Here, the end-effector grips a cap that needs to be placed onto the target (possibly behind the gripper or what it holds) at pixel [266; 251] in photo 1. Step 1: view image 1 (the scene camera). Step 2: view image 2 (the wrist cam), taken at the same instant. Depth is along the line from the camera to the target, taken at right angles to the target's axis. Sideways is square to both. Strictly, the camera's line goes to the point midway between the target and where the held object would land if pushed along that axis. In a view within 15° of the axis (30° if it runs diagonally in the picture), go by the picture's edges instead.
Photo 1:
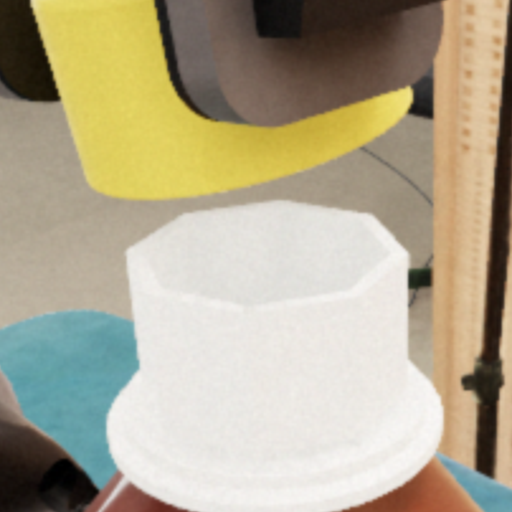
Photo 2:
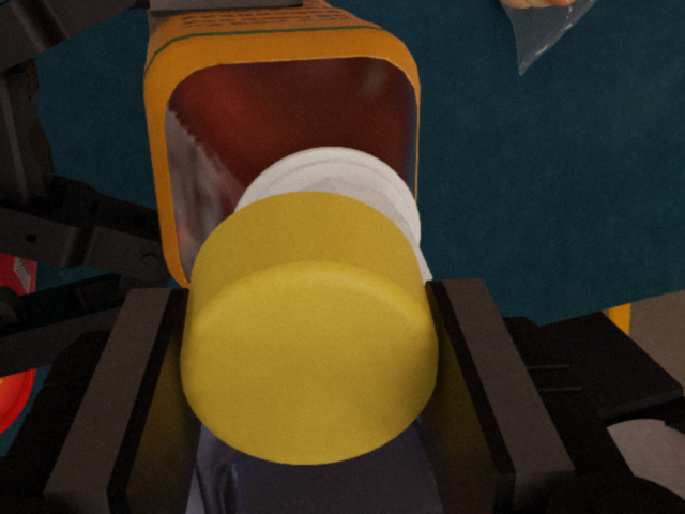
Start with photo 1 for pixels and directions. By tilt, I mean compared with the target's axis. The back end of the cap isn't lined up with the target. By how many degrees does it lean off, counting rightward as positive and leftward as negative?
-11°
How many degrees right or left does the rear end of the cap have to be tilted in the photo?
11° right.
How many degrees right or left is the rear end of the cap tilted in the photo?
11° left.
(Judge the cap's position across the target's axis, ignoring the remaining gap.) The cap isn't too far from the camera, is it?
Yes, it is.
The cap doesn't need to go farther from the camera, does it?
No, it doesn't.
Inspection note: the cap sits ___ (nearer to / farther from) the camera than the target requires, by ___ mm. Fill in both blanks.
Farther from, 8.8 mm
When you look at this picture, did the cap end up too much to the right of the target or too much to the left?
left
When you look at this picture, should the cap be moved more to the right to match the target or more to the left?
right
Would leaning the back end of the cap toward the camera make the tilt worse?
No
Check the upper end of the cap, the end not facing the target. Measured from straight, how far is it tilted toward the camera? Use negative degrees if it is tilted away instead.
-2°
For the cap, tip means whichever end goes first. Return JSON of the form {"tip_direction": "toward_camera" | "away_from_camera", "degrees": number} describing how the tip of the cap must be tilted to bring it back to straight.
{"tip_direction": "away_from_camera", "degrees": 2}
